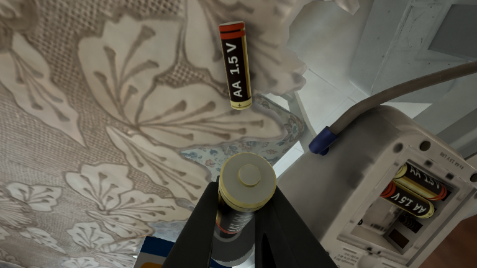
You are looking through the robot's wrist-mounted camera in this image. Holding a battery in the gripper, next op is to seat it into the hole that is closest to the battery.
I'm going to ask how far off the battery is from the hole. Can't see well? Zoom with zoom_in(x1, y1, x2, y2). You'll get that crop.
zoom_in(190, 130, 320, 260)
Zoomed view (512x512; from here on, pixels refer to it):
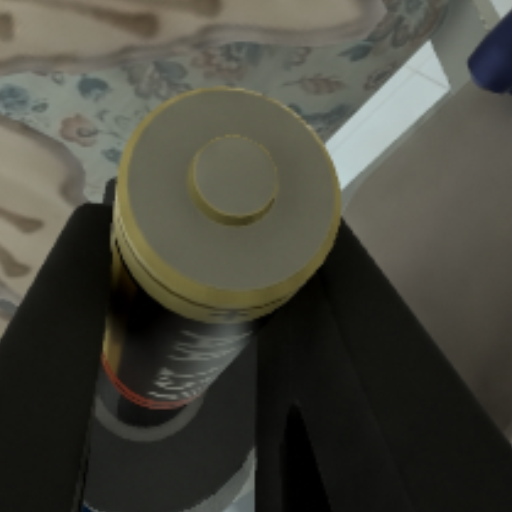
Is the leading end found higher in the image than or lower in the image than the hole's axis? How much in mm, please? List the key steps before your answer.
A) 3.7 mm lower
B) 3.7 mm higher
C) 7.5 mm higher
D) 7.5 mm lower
Leading end at (161,341), hole at (146,370)
Gap along the axis ≈ 29.1 mm
Pushed straight in, it lands at (173,397)
Its miss has a component of 27.3 px down in the image
Scale that way ≈ 7.4 px/mm
Offset = 27.3 / 7.4 = 3.7 mm
So: A
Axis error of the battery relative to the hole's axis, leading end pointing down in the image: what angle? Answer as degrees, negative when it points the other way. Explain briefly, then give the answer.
Leading end at (161,341)
50 mm back along its center line: (236,174)
If it were straight, that would be at (114,118)
The difference has a component of 52.1 px down in the image
At about 14.46 px/mm, that's 52.1 / 14.46 = 3.6 mm
Its back end leans asin(3.6 / 50) = 4° that way, so its leading end points up in the image
So: -4
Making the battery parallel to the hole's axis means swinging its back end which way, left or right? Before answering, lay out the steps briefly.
Leading end at (161,341)
50 mm back along its center line: (236,174)
If it were straight, that would be at (114,118)
The difference has a component of 122.0 px right
At about 16.19 px/mm, that's 122.0 / 16.19 = 7.5 mm
Its back end leans asin(7.5 / 50) = 9° that way, so its leading end points left
So: left
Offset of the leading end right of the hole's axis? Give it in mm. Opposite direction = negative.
+4.0
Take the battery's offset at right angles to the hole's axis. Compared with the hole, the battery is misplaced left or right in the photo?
Right
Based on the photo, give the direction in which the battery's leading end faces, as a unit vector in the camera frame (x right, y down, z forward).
[-0.12, 0.56, 0.82]
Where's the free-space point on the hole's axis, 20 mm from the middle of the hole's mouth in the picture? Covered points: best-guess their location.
(134,330)
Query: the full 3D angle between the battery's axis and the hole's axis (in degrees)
10
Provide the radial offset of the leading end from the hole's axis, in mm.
5.5
